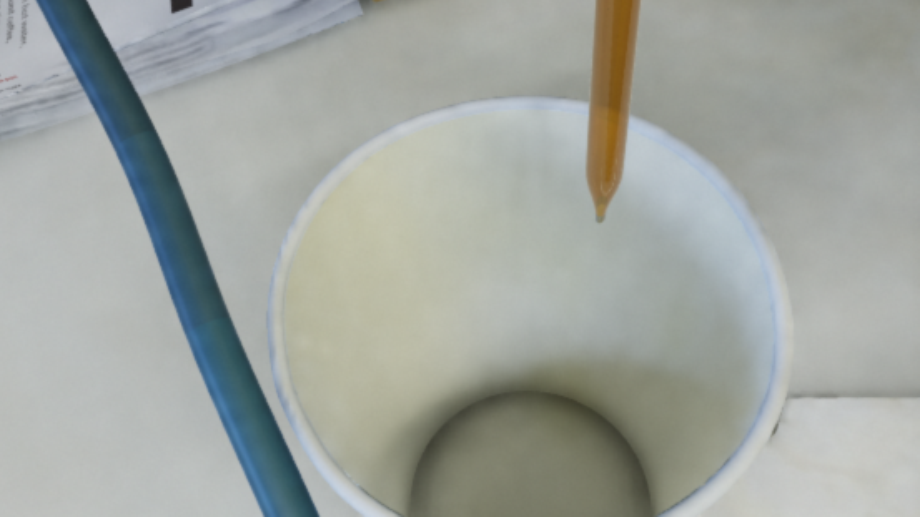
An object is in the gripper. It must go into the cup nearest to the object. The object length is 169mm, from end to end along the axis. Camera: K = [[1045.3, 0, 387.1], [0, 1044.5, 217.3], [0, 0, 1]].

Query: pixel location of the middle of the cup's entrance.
(518, 296)

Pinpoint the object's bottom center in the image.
(600, 213)

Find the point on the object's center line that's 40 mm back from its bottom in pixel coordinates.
(615, 29)

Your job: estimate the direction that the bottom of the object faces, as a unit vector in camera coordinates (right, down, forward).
[0.12, 0.58, 0.81]

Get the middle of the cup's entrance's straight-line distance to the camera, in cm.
17.8 cm

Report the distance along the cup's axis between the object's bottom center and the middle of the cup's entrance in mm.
16.2 mm

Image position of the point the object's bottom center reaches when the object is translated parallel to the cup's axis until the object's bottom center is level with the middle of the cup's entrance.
(596, 266)

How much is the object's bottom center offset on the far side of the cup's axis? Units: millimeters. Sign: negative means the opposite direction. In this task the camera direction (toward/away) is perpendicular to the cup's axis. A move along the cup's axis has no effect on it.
6.3

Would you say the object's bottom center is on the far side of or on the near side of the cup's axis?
Far side

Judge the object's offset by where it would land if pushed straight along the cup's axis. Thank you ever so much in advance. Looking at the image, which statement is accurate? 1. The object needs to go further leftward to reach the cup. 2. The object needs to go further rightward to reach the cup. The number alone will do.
1

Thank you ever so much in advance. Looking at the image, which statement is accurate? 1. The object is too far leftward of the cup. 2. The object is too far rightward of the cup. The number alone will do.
2

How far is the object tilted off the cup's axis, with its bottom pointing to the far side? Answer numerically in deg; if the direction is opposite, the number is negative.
-2

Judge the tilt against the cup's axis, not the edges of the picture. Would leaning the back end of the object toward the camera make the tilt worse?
No

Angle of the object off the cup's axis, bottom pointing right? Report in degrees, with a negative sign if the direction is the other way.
0

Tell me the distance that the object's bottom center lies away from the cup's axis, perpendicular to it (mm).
14.4 mm
